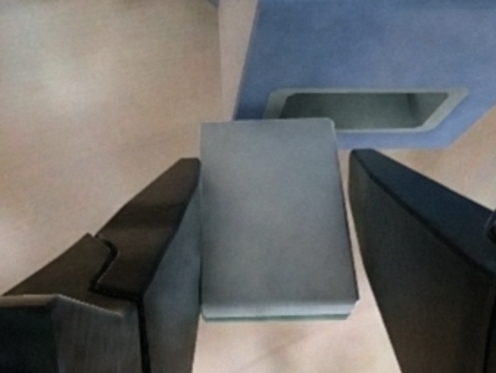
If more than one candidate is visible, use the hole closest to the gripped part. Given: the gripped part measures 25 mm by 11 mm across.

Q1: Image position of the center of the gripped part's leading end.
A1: (264, 132)
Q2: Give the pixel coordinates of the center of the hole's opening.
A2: (358, 112)
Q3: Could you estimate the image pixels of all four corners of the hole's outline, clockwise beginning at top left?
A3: (288, 92), (452, 92), (419, 128), (274, 130)
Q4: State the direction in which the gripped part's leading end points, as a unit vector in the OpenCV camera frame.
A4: [-0.02, -0.83, 0.56]
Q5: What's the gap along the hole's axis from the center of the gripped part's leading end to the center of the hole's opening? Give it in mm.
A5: 3 mm
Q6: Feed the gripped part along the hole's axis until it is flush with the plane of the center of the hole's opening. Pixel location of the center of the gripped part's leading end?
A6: (263, 119)
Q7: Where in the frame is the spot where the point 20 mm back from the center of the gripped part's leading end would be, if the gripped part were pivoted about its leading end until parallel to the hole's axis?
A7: (273, 235)
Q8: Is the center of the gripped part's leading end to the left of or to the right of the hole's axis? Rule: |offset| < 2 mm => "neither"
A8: left
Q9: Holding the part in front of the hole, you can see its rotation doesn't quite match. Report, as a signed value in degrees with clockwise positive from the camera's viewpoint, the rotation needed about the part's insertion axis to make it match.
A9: +5 degrees
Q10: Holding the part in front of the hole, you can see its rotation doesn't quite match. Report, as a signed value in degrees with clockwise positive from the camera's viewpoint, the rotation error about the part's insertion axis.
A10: -5 degrees
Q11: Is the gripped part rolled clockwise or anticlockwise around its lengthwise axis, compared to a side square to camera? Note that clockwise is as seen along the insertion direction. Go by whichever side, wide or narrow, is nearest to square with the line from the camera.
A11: clockwise
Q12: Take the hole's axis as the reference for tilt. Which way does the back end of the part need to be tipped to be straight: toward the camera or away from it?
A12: The back end needs to be tipped away from the camera.
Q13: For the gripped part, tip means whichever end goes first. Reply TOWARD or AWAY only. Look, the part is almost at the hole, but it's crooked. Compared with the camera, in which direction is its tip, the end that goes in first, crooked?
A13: AWAY
